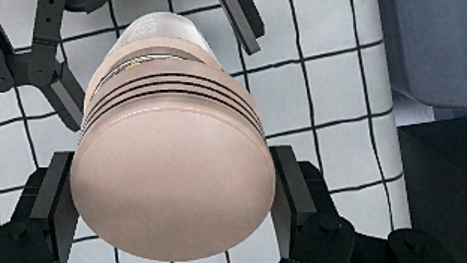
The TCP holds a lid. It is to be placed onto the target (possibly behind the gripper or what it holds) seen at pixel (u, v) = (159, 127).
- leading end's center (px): (172, 138)
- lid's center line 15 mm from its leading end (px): (172, 166)
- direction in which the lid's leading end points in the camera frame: [0.04, -0.49, 0.87]
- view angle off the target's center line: 16°
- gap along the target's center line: 1.31 cm
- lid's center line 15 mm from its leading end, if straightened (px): (172, 152)
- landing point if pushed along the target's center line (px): (171, 128)
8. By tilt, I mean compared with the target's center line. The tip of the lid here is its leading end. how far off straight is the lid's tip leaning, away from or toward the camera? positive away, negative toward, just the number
-19°
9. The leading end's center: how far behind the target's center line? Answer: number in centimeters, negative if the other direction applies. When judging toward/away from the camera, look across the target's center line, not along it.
0.03
